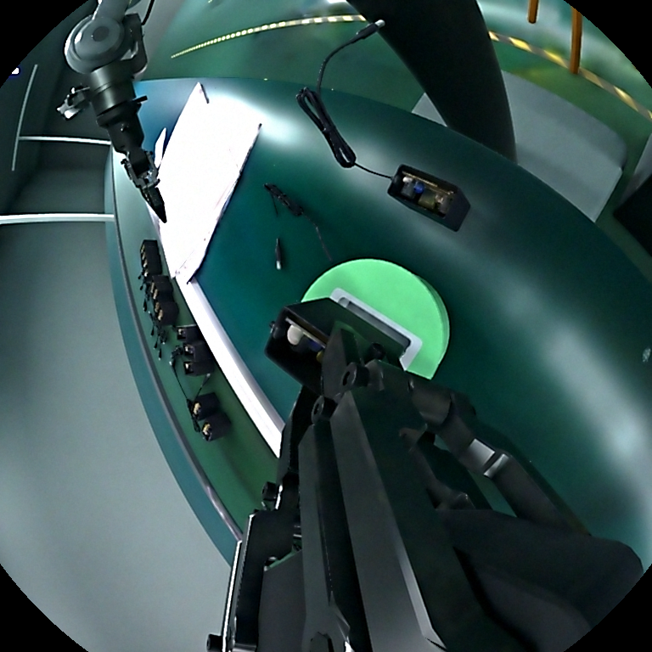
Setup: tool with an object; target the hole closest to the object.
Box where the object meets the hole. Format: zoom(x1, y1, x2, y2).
zoom(250, 250, 440, 440)
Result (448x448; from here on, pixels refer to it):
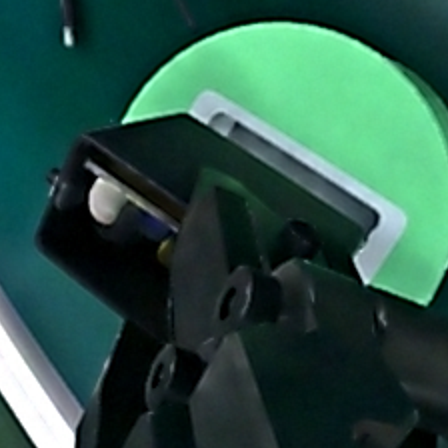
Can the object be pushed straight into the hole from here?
Not yet. Swing the object's tail end 7° to the right and 8° toward the top of the picture, pivoting on its leading end. Then push it straight in.
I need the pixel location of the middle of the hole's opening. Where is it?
(270, 206)
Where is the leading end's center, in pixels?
(246, 215)
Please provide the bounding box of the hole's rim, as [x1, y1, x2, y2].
[164, 107, 384, 306]
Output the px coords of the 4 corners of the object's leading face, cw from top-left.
(182, 106), (371, 230), (309, 323), (136, 201)
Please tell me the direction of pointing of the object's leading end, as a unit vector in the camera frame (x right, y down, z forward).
[0.45, -0.18, 0.87]
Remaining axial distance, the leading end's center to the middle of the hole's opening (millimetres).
Unclear from nearly end-on: about 17 to 35 mm. A side view would settle it.
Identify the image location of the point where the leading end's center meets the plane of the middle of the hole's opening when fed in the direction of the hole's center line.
(270, 206)
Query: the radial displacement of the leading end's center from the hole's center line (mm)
0.1 mm
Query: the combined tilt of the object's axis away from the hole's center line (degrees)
11°
